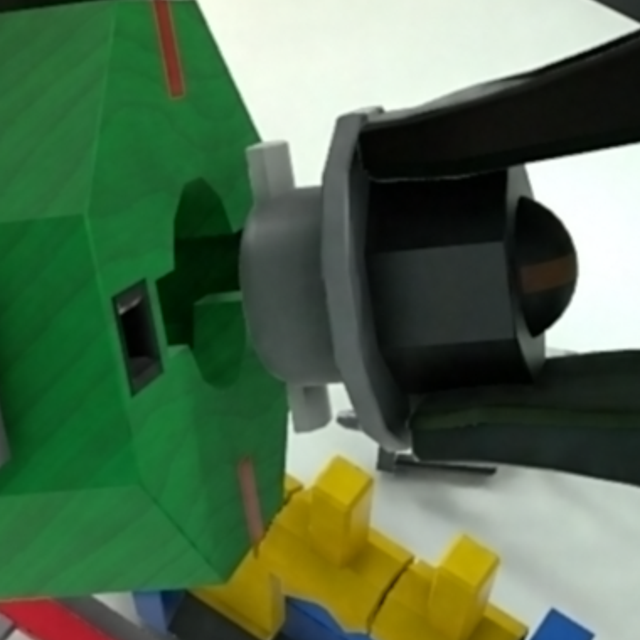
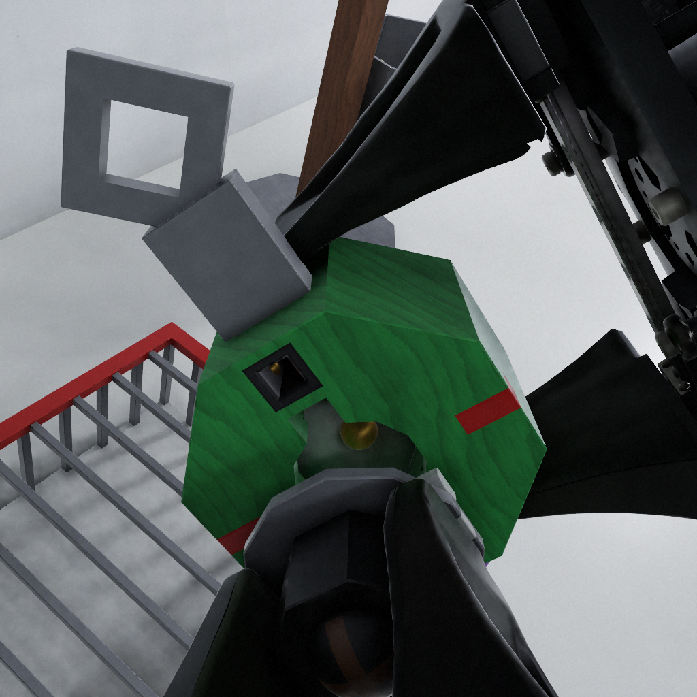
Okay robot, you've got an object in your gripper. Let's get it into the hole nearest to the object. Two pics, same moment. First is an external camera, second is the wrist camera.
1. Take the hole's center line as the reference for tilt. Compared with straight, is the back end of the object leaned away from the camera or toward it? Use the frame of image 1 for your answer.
Toward the camera

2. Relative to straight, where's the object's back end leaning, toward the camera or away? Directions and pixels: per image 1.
It's leaning toward the camera.

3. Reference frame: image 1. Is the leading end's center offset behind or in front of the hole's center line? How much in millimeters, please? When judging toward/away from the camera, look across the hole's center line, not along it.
behind, 5 mm

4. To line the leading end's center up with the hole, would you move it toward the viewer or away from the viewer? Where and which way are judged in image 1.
toward

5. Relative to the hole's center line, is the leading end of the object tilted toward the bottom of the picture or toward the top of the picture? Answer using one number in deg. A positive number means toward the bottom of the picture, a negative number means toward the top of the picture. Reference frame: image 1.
-0.5
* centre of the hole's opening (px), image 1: [210, 285]
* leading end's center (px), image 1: [270, 290]
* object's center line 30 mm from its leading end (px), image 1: [511, 268]
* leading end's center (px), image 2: [364, 517]
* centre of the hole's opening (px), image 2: [360, 476]
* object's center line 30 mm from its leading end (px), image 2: [363, 642]
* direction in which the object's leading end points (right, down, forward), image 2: [0.03, -0.42, 0.91]
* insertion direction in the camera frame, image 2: [-0.01, -0.47, 0.88]
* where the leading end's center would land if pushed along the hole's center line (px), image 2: [363, 497]
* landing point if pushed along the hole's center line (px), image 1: [225, 295]
